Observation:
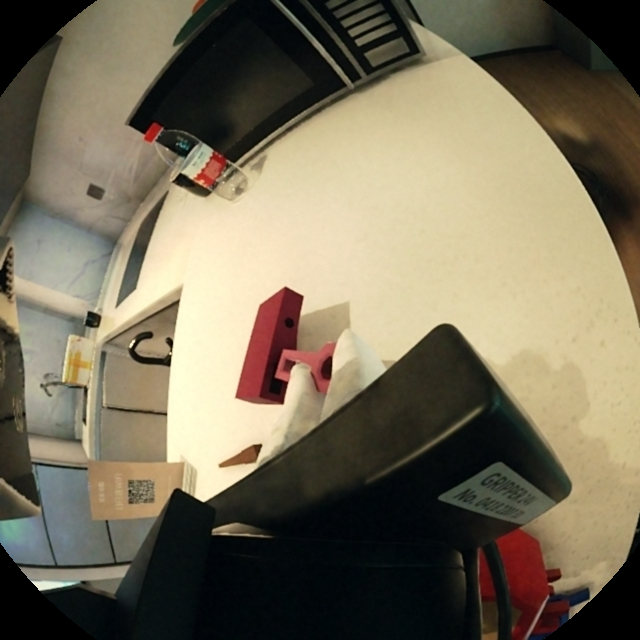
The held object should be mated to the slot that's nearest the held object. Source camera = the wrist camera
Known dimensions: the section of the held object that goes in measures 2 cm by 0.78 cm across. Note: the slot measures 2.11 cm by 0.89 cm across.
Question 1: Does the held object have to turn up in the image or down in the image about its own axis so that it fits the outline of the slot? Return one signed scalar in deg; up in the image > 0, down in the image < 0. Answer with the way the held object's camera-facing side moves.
+1

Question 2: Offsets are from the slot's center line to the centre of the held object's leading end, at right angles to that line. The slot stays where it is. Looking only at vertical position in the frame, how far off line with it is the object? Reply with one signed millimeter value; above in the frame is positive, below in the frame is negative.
+8.4 mm

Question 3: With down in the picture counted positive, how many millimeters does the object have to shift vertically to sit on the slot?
8.4 mm

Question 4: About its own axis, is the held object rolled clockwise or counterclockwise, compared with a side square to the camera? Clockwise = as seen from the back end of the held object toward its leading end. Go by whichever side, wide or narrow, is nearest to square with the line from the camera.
clockwise

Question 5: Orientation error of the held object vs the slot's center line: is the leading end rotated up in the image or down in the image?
up

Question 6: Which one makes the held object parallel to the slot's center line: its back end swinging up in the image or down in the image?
up

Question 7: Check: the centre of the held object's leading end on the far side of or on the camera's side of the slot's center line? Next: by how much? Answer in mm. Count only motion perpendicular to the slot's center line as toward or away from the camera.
far side, 5.2 mm

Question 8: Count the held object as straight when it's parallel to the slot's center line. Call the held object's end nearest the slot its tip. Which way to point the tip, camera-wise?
Toward the camera.
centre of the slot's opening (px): x=277, y=378
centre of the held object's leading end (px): x=283, y=364
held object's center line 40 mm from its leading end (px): x=319, y=371
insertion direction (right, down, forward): [-0.61, 0.27, 0.74]
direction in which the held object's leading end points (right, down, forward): [-0.61, 0.04, 0.79]
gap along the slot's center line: 3.7 mm
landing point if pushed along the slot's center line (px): x=280, y=365
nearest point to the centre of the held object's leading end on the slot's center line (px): x=280, y=378
